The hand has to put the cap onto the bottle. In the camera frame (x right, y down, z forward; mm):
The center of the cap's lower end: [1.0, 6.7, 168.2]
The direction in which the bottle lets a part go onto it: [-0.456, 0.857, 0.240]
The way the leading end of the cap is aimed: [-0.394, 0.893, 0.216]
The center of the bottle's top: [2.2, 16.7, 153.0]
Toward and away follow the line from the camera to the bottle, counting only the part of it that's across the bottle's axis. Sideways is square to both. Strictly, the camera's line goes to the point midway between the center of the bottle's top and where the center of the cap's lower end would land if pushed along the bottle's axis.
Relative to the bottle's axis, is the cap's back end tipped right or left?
Left

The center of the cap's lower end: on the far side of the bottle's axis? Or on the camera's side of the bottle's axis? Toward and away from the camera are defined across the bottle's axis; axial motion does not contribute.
Far side

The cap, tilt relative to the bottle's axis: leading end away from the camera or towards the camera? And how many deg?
Towards, 1 deg

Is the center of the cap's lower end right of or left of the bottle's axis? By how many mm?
Left, 6.5 mm
